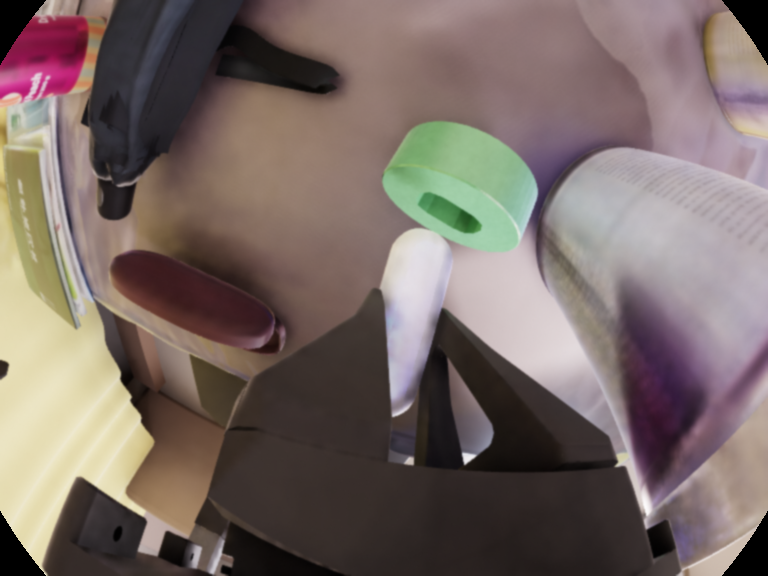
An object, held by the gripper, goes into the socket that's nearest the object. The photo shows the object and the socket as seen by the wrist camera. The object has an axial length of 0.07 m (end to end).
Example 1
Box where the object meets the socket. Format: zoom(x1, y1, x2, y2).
zoom(300, 120, 620, 440)
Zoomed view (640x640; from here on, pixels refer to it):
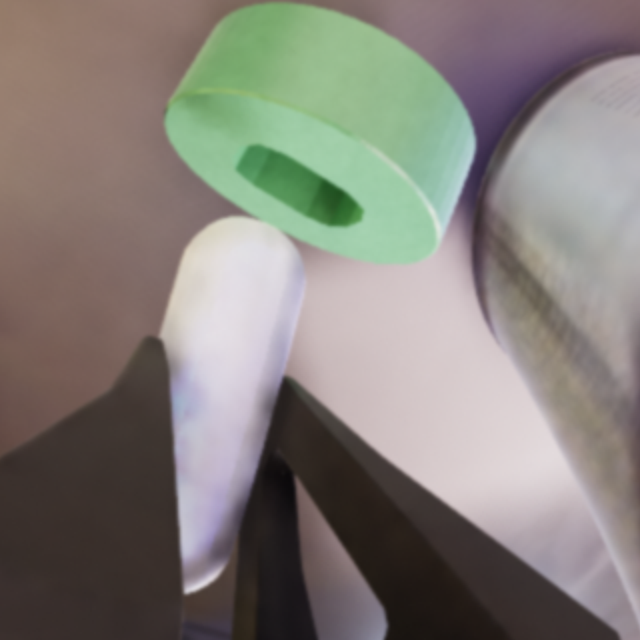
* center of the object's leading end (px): [256, 224]
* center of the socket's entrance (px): [296, 188]
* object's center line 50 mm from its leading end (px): [184, 486]
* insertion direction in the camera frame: [0.47, -0.88, 0.07]
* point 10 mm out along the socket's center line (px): [275, 229]
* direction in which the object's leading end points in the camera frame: [0.27, -0.96, 0.10]
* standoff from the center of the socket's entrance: 12.7 mm
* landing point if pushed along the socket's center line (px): [284, 169]
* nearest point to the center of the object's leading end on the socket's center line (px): [269, 241]
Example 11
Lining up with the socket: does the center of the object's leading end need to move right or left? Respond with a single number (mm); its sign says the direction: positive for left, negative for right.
-3.8
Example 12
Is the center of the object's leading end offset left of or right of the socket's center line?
left
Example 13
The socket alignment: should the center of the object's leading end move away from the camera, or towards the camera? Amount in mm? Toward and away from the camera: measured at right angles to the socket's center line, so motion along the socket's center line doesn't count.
away, 5.8 mm
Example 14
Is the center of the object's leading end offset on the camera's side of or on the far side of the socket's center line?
camera's side
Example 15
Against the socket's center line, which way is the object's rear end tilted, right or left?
right
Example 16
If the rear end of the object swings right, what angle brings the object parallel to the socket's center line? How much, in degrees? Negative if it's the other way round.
-12
